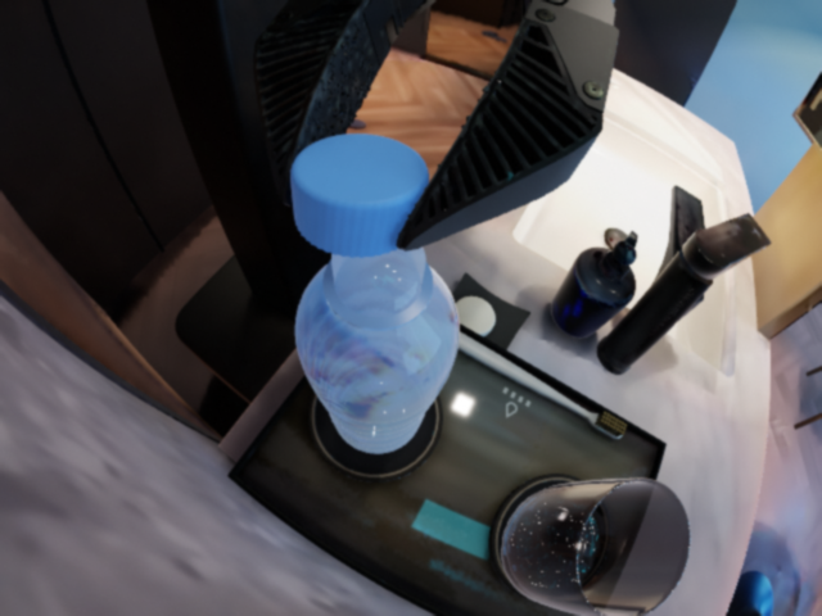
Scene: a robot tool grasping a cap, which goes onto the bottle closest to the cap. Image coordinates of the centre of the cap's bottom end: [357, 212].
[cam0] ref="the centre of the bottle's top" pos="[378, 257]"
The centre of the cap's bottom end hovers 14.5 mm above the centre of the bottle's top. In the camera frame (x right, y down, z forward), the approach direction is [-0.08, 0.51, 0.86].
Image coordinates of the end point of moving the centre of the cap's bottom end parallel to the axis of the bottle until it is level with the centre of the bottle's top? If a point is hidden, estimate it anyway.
[359, 250]
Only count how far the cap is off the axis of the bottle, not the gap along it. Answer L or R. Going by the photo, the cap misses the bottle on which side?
L
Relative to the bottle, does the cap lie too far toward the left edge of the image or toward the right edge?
It lies too far toward the left edge.
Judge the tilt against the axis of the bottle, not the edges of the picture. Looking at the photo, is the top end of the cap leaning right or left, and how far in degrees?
Right, 3°
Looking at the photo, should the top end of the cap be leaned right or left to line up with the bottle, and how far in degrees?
Left, 3°
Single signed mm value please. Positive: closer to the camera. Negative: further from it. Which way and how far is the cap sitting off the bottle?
-2.5
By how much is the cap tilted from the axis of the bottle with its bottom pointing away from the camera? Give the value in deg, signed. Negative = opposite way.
-6
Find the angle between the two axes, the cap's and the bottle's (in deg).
6°
